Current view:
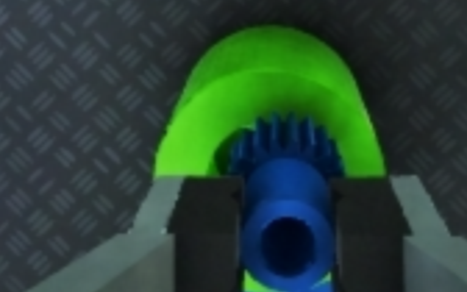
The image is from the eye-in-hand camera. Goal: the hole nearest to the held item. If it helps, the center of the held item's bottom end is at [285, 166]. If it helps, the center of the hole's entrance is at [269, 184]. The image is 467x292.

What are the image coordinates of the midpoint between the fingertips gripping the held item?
[286, 214]

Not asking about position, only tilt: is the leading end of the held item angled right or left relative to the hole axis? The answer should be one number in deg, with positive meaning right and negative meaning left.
0

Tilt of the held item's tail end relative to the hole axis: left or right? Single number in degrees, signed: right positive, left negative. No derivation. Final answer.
0

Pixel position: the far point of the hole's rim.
[268, 246]

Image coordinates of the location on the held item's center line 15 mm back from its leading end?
[286, 221]

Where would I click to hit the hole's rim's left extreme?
[205, 182]

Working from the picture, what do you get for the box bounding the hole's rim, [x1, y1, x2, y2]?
[205, 121, 333, 246]

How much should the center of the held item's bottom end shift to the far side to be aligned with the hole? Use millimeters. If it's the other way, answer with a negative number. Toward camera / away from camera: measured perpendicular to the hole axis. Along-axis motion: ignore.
+7.8

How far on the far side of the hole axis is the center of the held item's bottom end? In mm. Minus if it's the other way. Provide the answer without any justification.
-7.8

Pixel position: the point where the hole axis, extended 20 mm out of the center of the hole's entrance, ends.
[266, 261]

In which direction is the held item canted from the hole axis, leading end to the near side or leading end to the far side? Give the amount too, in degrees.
1° to the far side

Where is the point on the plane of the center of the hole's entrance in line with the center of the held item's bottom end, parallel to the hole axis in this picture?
[285, 147]

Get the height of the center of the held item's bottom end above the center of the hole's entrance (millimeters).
6.4
